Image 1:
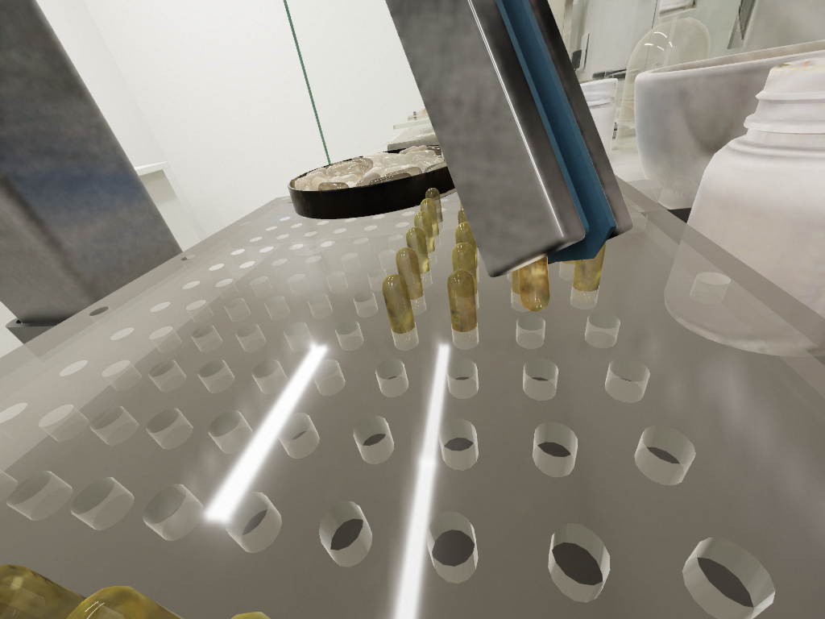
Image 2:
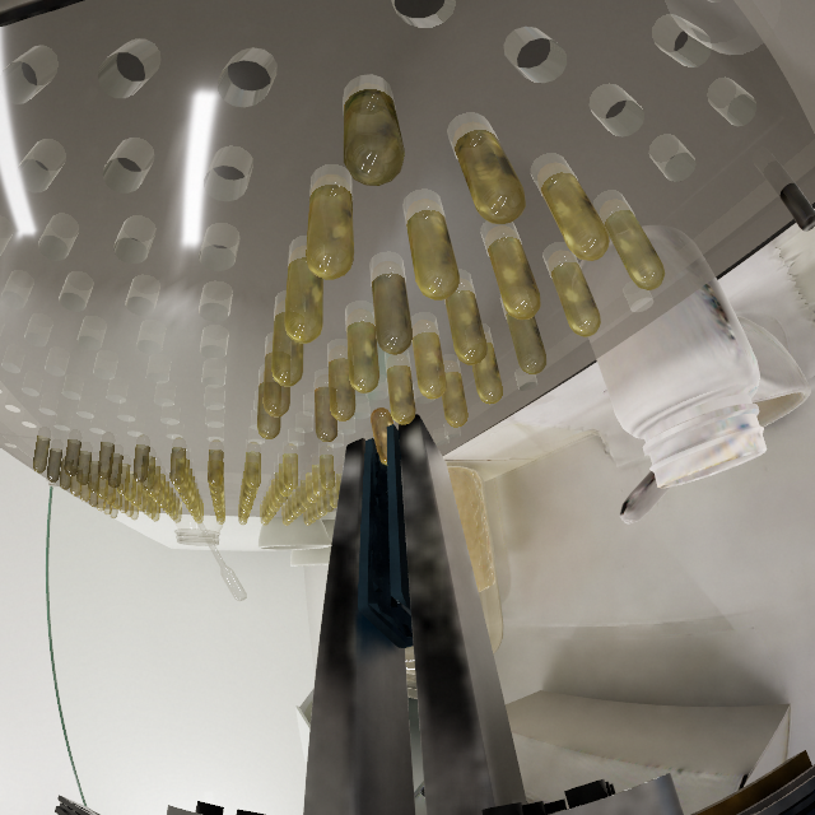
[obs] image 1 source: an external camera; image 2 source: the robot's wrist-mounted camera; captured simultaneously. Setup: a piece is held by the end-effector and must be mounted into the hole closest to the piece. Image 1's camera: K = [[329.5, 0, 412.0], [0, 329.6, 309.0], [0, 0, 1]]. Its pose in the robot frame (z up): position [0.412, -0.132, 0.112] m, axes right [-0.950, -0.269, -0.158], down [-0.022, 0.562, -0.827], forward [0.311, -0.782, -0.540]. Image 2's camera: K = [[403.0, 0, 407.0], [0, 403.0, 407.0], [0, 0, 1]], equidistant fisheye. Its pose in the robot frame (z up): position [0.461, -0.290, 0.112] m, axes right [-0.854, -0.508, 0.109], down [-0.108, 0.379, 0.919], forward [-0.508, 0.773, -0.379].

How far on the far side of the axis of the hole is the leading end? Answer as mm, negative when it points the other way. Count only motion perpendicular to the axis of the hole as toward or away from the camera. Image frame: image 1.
-1

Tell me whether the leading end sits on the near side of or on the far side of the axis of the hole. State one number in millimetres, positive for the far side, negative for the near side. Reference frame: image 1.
-1

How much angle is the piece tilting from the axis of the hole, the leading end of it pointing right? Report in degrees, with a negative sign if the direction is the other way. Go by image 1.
7

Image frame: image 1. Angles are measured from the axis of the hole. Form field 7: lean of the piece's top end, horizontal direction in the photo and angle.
Left, 7°

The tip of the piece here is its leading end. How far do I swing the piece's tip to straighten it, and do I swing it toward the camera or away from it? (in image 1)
22°, away from the camera

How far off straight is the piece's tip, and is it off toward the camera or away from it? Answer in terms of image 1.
22°, toward the camera

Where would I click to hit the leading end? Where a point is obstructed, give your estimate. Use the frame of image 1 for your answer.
[536, 311]

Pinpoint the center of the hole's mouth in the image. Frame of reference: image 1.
[530, 322]

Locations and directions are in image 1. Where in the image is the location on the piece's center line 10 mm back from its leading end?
[532, 266]

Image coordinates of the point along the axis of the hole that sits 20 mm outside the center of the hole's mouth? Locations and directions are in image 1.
[534, 241]

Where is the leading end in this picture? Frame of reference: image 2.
[379, 410]

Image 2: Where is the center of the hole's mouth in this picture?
[377, 395]

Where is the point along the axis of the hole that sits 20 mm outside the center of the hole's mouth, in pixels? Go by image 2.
[383, 463]

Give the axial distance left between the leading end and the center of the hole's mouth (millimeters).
4

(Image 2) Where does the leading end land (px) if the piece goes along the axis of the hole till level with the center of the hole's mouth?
[378, 398]

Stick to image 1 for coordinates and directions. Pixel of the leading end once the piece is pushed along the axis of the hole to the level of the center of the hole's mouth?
[535, 325]

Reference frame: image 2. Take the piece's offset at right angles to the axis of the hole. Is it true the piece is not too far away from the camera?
No

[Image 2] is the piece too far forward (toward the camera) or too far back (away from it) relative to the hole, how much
too far back, 2 mm
